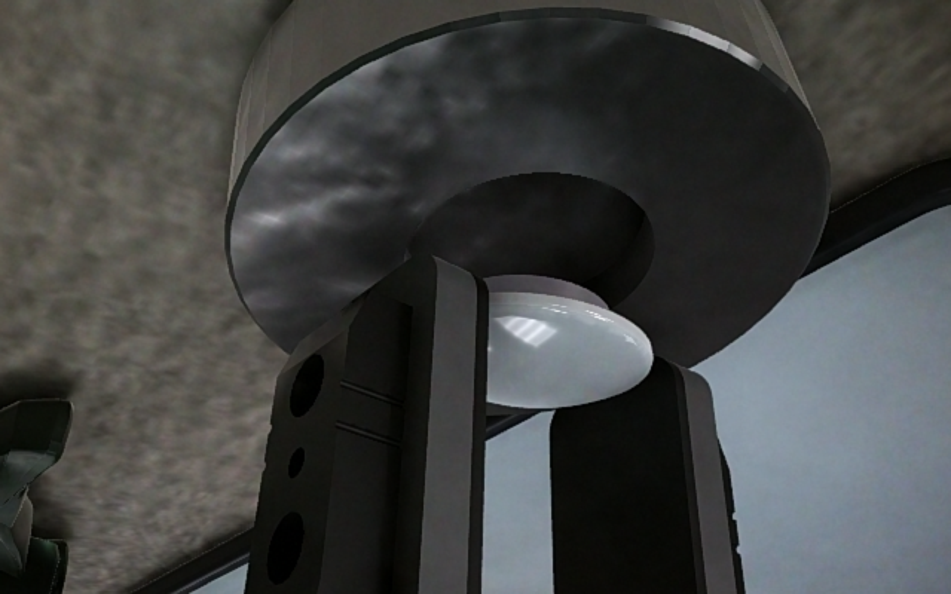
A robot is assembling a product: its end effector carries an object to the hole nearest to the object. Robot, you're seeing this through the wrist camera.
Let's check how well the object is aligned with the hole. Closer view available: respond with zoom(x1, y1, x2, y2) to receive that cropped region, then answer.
zoom(300, 60, 780, 540)
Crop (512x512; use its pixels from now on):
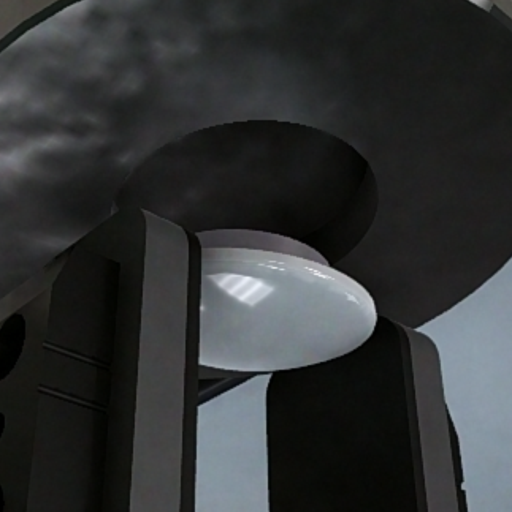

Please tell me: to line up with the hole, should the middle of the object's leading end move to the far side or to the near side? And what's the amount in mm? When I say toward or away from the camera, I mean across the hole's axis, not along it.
near side, 3 mm

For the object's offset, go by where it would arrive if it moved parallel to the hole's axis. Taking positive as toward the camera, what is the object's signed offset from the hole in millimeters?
-3 mm

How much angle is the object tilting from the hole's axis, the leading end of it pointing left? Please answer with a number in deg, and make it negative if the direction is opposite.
-11

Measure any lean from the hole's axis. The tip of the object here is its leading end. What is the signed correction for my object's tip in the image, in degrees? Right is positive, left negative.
-11°

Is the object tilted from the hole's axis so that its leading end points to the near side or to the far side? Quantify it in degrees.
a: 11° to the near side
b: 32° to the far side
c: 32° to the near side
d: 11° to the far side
a

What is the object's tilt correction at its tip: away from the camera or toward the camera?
The tip needs 11° away from the camera.

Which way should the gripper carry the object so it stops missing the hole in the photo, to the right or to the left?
It should carry it to the right.

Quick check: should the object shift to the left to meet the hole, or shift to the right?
It should shift to the right.

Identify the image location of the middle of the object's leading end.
x=244, y=268

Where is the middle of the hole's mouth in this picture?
x=244, y=216

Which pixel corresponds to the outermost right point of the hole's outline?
x=378, y=197

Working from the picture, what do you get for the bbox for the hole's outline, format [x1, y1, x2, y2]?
[110, 120, 378, 294]

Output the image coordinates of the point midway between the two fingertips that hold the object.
x=237, y=356

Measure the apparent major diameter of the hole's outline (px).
270 px

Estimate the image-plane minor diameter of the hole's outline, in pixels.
171 px

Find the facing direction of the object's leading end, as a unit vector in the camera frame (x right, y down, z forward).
[0.10, -0.90, 0.43]

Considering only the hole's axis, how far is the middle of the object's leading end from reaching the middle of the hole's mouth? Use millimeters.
5 mm

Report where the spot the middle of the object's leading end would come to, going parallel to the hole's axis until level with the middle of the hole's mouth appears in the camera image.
x=240, y=236

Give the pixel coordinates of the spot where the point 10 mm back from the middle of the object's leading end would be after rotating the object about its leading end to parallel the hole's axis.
x=254, y=342
